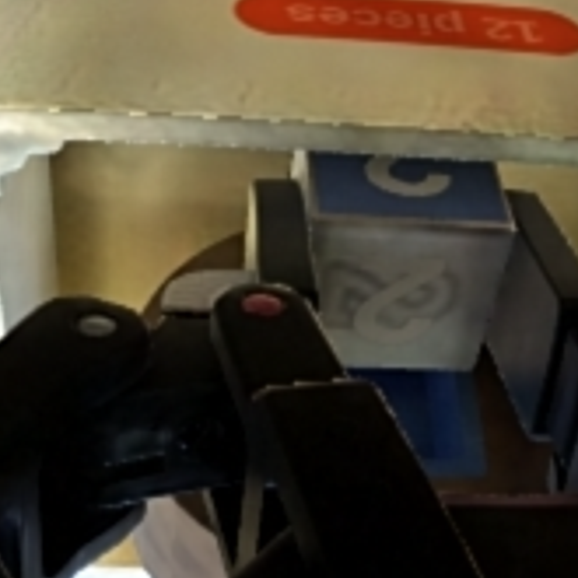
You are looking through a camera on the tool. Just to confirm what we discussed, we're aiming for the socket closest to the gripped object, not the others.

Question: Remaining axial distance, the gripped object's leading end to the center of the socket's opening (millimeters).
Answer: 2.7 mm

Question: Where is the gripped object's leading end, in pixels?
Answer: (374, 305)

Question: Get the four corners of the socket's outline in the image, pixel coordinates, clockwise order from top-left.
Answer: (255, 296), (443, 304), (466, 460), (255, 455)

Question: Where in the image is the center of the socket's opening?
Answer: (356, 375)

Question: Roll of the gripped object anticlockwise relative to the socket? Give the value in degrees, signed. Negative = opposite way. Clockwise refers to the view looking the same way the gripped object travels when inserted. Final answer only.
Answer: 0.4

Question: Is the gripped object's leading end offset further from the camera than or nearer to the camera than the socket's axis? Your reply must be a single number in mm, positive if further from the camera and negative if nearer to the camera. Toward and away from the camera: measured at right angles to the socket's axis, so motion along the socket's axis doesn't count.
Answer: 13.1

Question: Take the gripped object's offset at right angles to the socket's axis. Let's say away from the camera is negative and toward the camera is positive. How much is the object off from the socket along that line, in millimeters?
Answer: -13.1 mm

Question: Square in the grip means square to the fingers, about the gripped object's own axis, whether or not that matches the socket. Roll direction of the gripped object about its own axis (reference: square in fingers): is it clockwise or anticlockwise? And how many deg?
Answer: Clockwise, 0.5°

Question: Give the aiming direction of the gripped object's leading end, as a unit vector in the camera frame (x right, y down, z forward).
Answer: [-0.03, 0.77, 0.64]

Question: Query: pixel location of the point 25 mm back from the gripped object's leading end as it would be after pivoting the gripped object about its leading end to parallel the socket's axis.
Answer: (398, 193)

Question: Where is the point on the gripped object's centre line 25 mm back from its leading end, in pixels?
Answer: (398, 184)

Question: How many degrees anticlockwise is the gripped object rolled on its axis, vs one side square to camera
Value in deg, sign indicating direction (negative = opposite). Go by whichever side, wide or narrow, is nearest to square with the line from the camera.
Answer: 13.7

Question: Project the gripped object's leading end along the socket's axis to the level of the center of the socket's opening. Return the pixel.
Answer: (371, 315)

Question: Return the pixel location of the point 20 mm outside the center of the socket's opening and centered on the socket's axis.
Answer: (375, 290)
